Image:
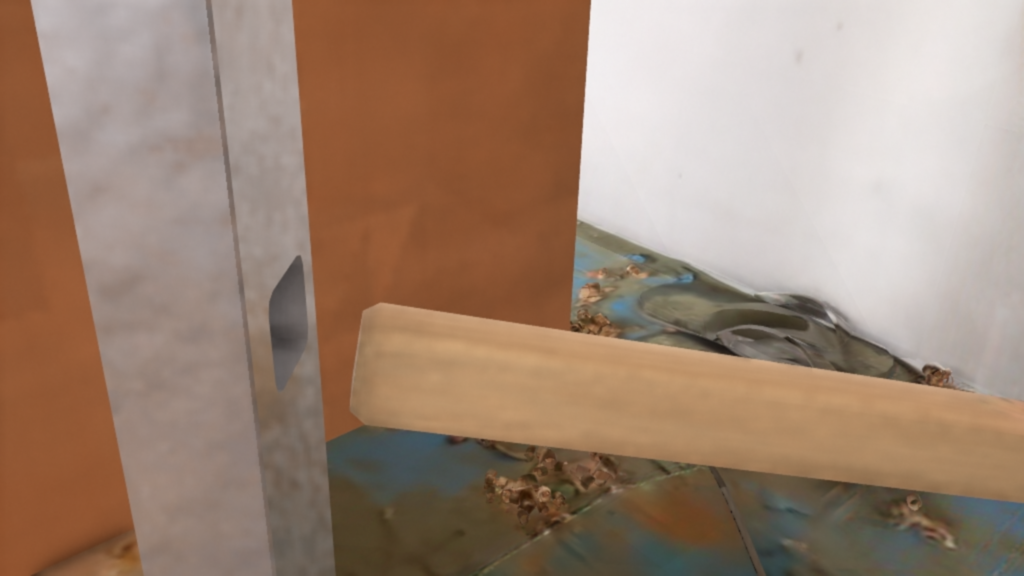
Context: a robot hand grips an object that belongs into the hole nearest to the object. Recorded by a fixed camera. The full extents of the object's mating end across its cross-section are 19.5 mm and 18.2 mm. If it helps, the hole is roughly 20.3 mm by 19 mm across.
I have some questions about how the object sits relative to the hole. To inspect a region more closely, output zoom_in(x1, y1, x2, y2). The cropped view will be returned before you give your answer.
zoom_in(190, 86, 680, 576)
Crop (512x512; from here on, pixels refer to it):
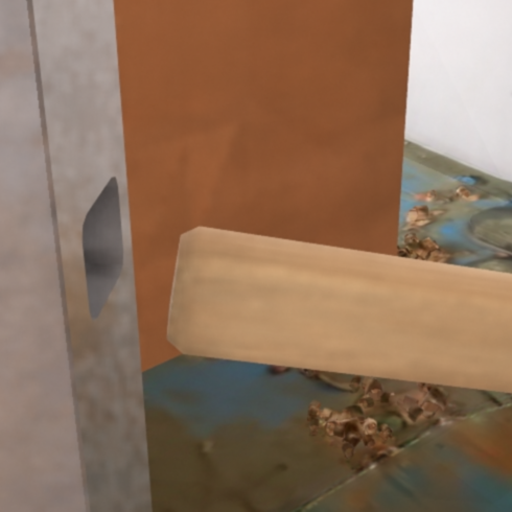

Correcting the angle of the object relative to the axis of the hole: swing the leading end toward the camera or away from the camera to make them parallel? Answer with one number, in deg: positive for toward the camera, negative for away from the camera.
-14

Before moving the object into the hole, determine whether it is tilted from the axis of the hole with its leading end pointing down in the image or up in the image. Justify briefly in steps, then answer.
Leading end at (173, 285)
50 mm back along its center line: (448, 322)
If it were straight, that would be at (463, 302)
The difference has a component of 23.1 px down in the image
At about 5.69 px/mm, that's 23.1 / 5.69 = 4.1 mm
Its tail end leans asin(4.1 / 50) = 5° that way, so its leading end points up in the image
So: Up

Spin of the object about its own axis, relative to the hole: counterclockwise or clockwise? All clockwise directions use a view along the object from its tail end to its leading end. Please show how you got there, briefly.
Across its leading end, its midline runs from (166, 328) to (181, 241)
Matched to the hole, that would run from (167, 325) to (180, 244)
So it's rolled about 7° clockwise
So: Clockwise

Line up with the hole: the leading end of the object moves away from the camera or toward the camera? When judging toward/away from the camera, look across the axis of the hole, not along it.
Toward

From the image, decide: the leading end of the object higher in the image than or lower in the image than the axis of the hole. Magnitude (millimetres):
Lower, 5.9 mm
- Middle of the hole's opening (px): (104, 246)
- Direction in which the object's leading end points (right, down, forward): [-0.97, -0.15, -0.18]
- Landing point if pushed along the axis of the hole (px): (116, 282)
